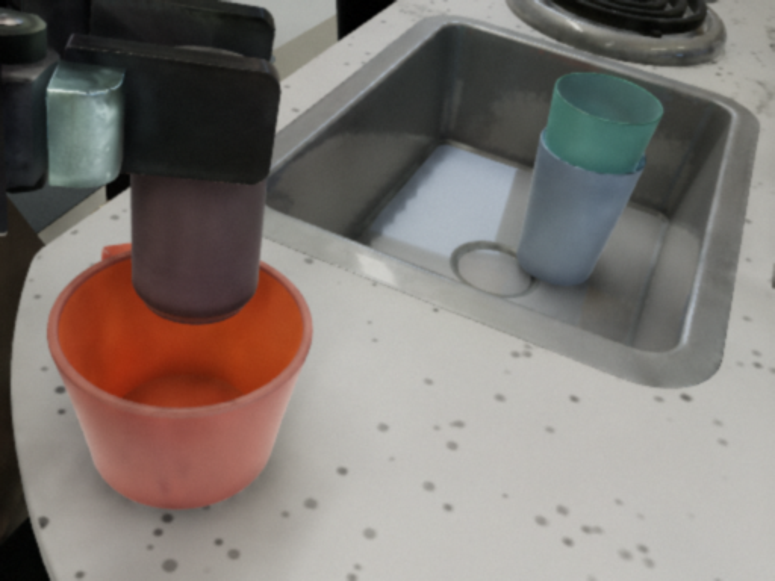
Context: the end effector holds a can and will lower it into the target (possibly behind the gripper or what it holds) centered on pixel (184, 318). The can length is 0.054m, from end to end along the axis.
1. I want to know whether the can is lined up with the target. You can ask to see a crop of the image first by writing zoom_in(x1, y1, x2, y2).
zoom_in(30, 30, 490, 490)
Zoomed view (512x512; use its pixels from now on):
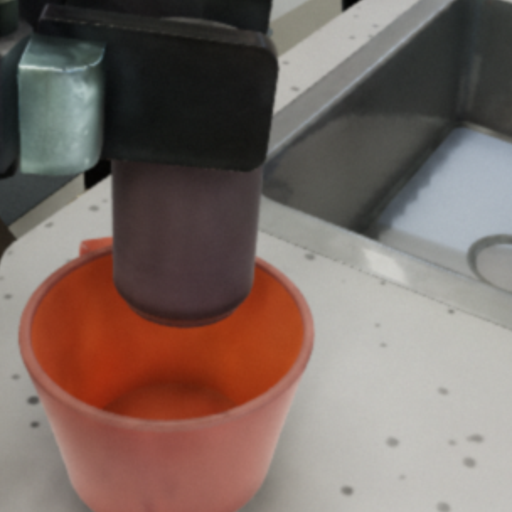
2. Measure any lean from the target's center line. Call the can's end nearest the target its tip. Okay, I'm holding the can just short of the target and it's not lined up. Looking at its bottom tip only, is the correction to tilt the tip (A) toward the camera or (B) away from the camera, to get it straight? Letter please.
B
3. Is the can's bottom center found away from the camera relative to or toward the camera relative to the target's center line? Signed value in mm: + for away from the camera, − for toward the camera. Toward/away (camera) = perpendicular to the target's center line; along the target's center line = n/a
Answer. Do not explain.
5.2
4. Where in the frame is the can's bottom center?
(183, 292)
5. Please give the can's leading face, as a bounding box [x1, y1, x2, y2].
[120, 257, 244, 330]
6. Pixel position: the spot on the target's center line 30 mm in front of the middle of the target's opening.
(172, 198)
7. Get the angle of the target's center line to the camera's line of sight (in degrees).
49 degrees
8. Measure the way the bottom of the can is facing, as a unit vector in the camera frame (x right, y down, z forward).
[-0.16, 0.80, 0.57]
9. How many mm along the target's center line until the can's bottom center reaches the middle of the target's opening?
3.3 mm
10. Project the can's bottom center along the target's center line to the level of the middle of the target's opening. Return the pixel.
(183, 304)
